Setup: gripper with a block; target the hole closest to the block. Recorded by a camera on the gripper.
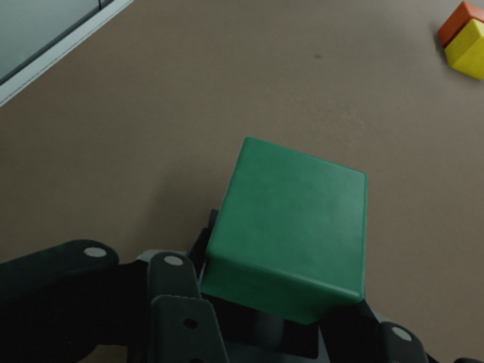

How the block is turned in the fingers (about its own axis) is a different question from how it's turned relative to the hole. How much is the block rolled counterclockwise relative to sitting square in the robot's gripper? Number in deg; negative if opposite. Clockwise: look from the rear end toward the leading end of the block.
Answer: 0
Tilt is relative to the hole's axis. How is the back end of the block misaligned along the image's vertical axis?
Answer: Tilted down
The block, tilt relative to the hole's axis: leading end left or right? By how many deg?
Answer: 6° right
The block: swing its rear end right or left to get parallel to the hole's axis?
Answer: Right
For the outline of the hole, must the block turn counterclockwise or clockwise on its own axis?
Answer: Counterclockwise
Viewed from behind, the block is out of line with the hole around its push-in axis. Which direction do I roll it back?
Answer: Counterclockwise
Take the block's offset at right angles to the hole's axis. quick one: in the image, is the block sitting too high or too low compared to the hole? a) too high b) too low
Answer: a
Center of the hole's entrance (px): [269, 290]
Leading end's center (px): [264, 255]
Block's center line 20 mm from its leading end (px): [275, 239]
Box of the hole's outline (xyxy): [207, 229, 318, 360]
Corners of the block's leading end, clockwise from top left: [228, 196], [320, 225], [307, 326], [196, 291]
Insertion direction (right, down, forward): [-0.28, 0.55, 0.79]
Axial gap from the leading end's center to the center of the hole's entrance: 10.3 mm
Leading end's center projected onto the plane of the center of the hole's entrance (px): [257, 263]
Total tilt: 7°
